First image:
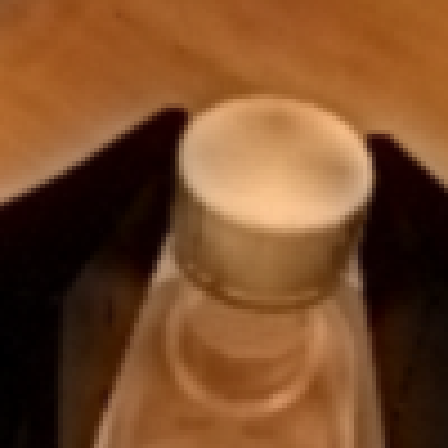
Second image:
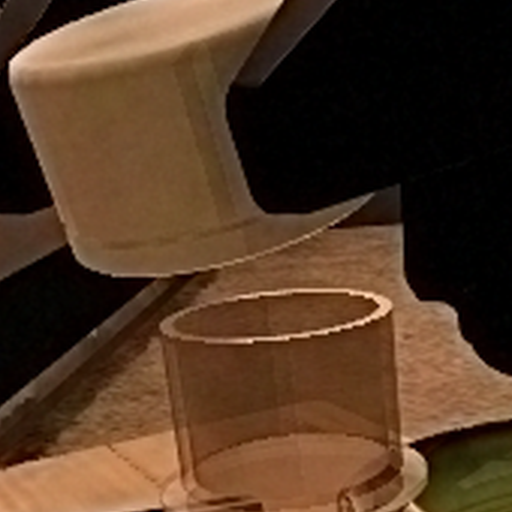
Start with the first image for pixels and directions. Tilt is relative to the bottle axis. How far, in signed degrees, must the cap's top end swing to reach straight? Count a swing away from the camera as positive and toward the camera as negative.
-14°
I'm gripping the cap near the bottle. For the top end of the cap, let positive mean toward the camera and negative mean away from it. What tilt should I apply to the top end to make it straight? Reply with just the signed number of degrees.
14
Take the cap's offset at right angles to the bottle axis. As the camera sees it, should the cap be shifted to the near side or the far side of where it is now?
the near side
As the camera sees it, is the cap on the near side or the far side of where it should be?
the far side
